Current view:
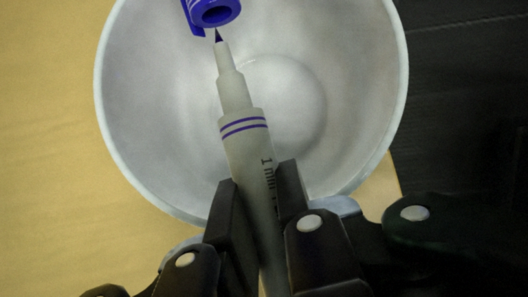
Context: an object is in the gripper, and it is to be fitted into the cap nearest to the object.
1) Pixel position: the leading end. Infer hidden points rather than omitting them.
(214, 25)
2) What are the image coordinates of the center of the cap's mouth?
(216, 14)
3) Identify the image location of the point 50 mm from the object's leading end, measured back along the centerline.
(252, 159)
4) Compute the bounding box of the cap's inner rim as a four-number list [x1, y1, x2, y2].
[201, 5, 232, 23]
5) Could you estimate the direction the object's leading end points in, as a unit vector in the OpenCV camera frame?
[-0.27, -0.94, 0.20]
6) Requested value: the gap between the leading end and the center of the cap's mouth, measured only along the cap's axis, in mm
3 mm
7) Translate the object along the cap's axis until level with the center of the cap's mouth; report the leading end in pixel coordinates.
(212, 18)
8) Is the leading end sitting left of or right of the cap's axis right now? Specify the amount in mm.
left, 2 mm
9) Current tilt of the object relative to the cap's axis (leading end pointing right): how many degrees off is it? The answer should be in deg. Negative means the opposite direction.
1.1
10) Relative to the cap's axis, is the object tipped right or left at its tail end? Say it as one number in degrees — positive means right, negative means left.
-1.1
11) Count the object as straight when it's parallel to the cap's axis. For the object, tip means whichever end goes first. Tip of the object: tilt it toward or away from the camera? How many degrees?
Toward, 6.1°
